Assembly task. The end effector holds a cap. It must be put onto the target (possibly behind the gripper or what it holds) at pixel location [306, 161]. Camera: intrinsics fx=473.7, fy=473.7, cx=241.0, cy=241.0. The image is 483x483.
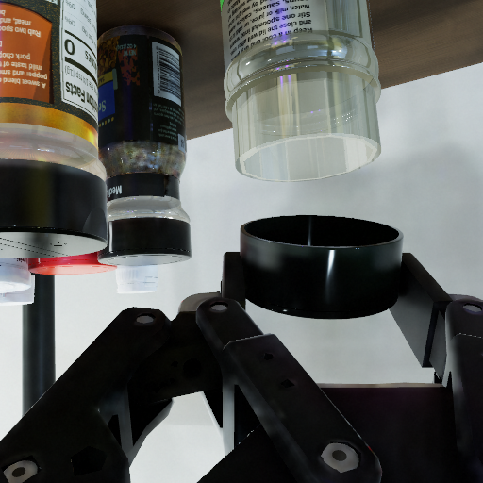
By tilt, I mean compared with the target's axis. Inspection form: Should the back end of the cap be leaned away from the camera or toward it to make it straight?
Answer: The back end should be leaned 22° toward the camera.

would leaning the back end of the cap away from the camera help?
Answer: no

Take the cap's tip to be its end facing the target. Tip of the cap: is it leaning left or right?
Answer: Right.

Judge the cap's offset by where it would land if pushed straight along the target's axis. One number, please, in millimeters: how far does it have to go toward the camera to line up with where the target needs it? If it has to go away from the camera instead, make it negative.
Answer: -2.0 mm

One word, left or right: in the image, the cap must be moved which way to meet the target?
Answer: left

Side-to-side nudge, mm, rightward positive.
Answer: -2.3 mm
